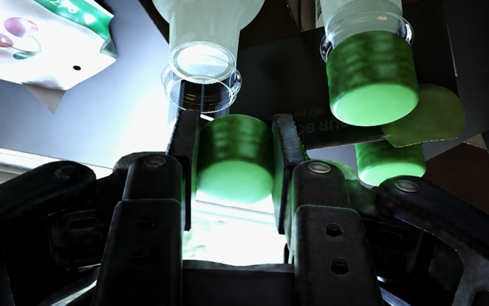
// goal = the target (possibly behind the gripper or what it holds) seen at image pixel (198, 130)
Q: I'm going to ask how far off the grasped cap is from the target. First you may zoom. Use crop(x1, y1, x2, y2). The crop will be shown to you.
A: crop(120, 20, 370, 270)
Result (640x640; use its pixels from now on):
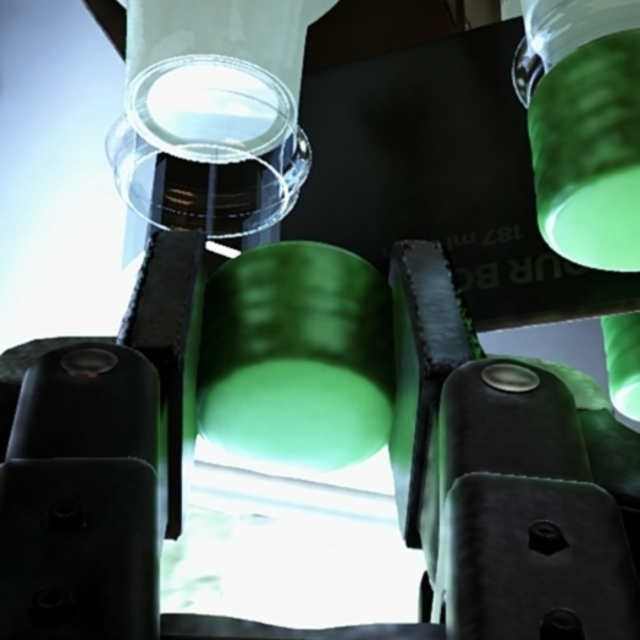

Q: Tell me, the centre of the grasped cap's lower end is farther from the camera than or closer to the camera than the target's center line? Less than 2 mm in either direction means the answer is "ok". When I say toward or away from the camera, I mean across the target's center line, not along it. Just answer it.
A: Closer

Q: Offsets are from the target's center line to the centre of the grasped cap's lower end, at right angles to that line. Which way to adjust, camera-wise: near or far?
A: Far.

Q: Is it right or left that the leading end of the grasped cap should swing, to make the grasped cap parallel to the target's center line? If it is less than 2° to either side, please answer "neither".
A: neither

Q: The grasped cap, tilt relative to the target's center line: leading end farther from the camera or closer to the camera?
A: Farther

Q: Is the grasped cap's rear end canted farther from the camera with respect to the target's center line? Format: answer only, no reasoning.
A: No

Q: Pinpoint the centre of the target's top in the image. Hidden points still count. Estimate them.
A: (200, 282)

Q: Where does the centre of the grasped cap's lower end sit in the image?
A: (298, 309)

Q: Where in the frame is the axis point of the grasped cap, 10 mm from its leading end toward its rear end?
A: (296, 370)

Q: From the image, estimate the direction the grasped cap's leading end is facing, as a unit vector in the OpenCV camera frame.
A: [0.01, -0.75, 0.66]

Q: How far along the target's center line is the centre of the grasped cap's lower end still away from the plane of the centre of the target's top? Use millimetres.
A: 5 mm

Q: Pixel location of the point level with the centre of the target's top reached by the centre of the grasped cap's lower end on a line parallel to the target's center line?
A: (299, 276)

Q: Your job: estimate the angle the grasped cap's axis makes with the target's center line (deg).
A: 15

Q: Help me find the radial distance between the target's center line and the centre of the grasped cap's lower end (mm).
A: 13
